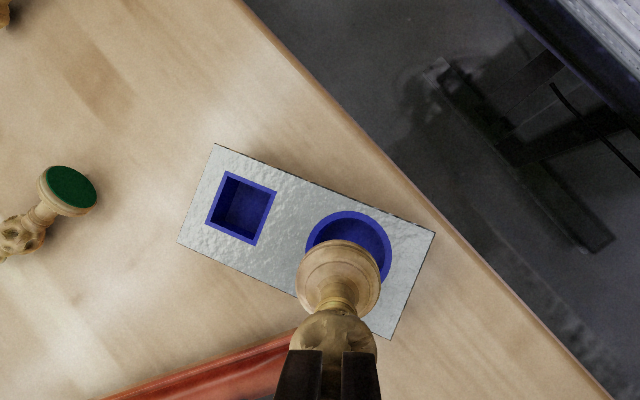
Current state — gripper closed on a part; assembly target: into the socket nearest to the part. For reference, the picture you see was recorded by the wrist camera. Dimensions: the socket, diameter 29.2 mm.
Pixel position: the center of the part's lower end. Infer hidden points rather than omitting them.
(338, 277)

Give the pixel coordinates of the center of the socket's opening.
(347, 254)

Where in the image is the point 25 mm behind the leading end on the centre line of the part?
(336, 315)

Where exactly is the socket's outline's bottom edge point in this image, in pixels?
(347, 291)

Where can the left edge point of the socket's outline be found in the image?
(311, 253)

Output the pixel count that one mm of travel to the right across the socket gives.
2.5

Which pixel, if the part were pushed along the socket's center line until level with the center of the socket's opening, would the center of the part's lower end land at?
(345, 267)

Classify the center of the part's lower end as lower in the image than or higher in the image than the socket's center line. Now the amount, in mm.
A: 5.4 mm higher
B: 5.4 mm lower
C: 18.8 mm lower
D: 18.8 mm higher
B

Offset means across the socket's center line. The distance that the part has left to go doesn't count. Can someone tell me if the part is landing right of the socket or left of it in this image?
It's landing left of it.

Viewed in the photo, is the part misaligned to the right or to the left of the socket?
Left

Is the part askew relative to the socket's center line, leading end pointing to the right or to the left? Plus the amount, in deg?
5.7° left

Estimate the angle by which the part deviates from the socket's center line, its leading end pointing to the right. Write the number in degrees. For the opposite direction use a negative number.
-5.7

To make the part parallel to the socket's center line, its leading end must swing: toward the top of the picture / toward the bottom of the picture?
down

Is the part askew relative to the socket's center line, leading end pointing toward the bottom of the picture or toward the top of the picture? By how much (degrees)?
17.1° up
